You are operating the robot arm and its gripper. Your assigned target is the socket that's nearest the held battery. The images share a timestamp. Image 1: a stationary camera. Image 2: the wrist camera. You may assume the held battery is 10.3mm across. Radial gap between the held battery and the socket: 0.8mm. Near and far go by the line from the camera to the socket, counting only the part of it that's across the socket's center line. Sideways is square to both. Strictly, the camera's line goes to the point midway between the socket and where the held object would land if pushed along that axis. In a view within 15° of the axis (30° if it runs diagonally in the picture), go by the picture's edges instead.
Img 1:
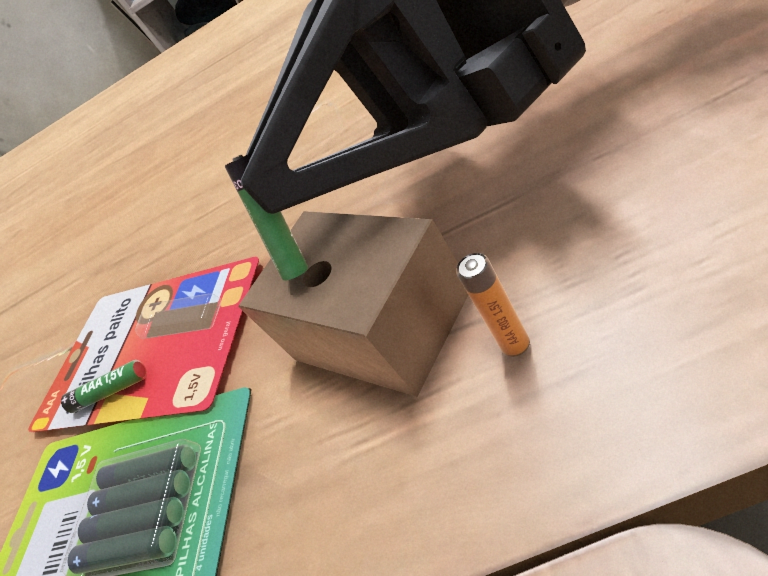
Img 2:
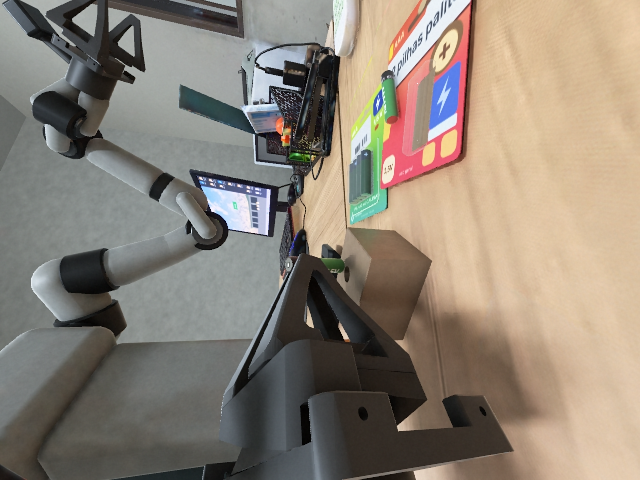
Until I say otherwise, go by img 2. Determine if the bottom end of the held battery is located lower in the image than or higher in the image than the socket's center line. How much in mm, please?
6 mm higher

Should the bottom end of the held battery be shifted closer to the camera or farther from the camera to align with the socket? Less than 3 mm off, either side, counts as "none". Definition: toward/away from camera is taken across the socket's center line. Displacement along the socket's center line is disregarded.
none

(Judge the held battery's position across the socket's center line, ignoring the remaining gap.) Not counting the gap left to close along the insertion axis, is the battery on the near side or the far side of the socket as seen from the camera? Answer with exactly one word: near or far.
far

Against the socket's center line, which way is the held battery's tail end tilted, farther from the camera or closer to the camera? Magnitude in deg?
26 deg closer

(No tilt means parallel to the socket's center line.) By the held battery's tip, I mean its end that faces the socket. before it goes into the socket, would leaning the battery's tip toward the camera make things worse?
no

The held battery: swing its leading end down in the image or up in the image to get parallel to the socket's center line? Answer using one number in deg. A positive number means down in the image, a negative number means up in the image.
1
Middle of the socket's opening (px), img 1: (317, 274)
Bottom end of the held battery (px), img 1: (295, 274)
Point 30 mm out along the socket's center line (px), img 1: (268, 217)
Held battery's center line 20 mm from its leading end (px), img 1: (270, 223)
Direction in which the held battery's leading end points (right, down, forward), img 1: [0.39, 0.87, 0.31]
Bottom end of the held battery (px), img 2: (340, 265)
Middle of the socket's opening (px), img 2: (346, 274)
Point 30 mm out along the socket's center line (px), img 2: (305, 273)
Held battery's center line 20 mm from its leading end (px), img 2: (318, 265)
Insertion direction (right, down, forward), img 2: [0.97, 0.05, 0.22]
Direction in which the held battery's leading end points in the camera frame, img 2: [0.78, 0.09, 0.62]
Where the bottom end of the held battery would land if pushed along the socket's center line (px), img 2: (346, 266)
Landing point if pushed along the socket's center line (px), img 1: (302, 282)

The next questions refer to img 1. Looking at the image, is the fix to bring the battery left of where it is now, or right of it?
The fix is to bring it right.

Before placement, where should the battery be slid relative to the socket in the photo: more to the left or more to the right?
It should be slid more to the right.
